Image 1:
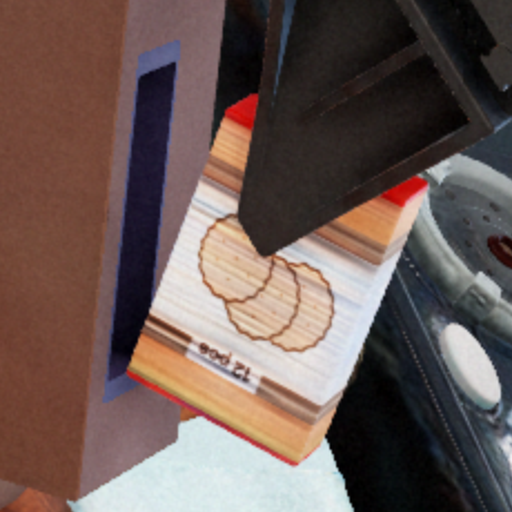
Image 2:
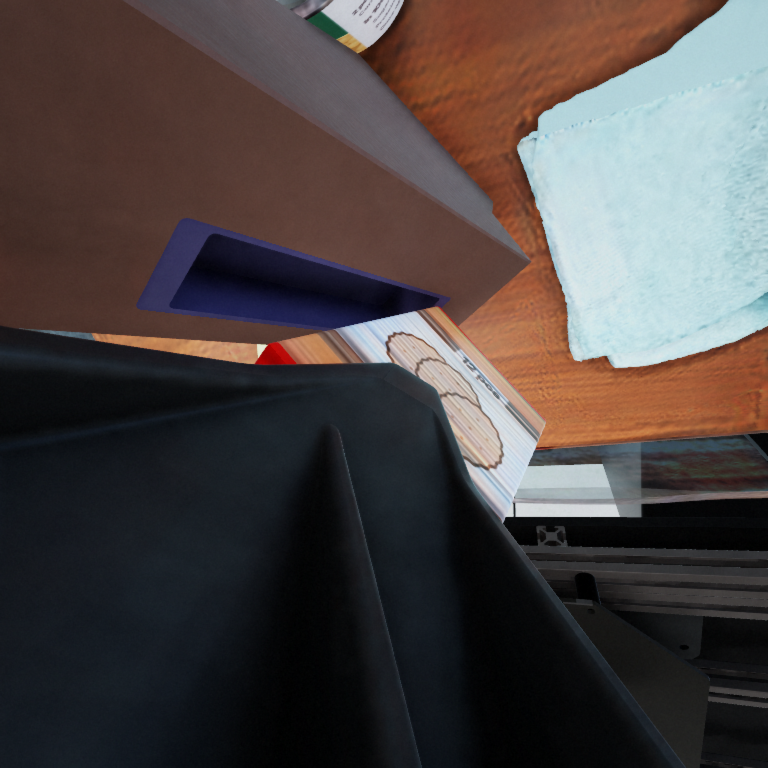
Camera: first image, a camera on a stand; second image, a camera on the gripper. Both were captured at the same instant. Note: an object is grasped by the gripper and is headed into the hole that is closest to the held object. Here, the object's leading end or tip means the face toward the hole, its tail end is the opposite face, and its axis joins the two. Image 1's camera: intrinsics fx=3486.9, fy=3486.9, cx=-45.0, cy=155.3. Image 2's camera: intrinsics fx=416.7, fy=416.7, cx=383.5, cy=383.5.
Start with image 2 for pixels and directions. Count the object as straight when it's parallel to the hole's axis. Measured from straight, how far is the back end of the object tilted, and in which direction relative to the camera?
11°, away from the camera
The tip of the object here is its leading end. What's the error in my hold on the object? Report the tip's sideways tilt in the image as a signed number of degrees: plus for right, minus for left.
-11°
